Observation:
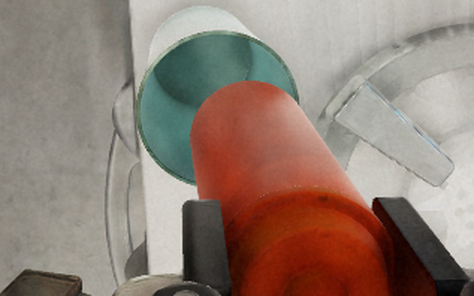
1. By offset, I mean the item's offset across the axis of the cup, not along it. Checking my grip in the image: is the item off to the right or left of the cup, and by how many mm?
Right, 5.9 mm
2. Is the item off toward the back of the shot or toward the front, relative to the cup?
Toward the back
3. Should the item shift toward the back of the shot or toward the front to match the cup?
Toward the front
